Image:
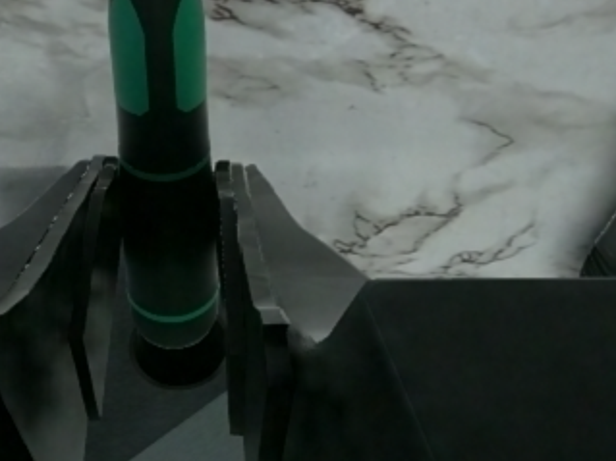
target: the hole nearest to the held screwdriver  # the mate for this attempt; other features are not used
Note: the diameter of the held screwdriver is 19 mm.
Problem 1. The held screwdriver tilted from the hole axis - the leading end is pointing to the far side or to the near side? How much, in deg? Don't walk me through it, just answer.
near side, 1 degree
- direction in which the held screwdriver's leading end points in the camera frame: [0.01, 0.77, 0.64]
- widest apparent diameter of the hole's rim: 94 px
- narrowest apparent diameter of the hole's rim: 79 px
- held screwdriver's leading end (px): (175, 318)
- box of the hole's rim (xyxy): [133, 306, 226, 385]

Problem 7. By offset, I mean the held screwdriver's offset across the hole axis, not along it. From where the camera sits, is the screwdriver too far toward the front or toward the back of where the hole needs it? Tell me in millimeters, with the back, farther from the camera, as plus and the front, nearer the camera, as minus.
+2.0 mm

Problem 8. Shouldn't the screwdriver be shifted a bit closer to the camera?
Yes
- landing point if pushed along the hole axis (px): (176, 336)
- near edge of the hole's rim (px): (183, 385)
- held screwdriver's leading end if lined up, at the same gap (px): (179, 326)
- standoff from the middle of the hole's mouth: 6.5 mm

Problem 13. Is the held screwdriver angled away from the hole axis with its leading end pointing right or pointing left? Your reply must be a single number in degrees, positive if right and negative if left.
0
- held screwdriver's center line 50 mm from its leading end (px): (164, 140)
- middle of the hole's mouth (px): (180, 344)
